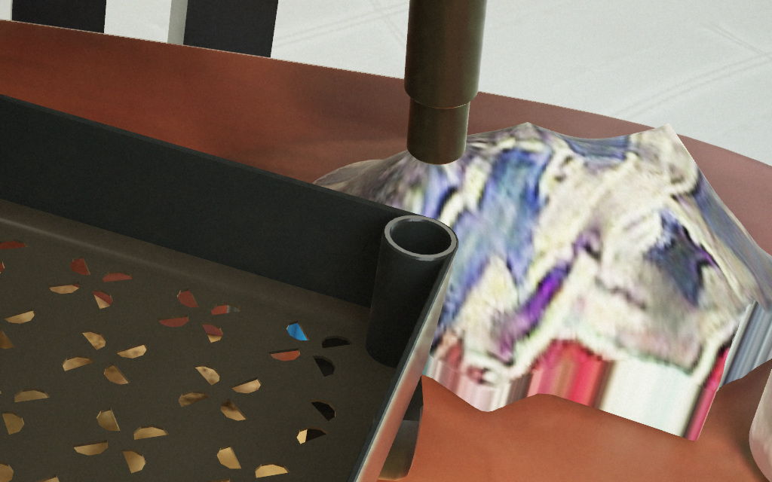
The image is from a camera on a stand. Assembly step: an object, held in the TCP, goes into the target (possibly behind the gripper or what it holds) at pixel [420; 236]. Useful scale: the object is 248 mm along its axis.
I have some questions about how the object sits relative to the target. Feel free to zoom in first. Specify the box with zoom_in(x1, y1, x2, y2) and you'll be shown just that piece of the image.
zoom_in(270, 0, 620, 350)
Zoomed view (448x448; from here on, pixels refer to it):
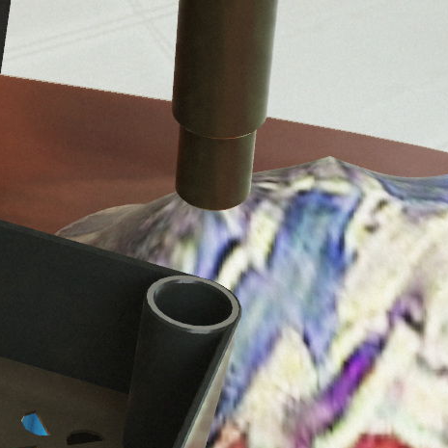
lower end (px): (212,189)
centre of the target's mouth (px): (192,302)
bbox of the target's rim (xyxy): [155, 280, 230, 325]
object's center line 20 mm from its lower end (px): (220,98)
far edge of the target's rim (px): (197,281)
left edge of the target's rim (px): (155,294)
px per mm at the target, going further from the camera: 3.0
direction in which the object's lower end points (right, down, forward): [-0.05, 0.76, 0.65]
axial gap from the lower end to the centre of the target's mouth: 21.1 mm
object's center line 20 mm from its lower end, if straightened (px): (232,93)
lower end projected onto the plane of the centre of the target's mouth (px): (192,285)

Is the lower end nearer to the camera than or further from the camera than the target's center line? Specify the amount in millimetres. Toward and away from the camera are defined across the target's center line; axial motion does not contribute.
further, 5.6 mm

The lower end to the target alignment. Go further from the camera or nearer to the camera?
nearer

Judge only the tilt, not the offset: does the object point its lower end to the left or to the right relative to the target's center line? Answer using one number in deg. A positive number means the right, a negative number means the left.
6

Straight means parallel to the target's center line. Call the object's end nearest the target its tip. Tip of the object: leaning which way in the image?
Right

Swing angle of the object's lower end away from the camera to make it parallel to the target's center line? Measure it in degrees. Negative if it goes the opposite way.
-6
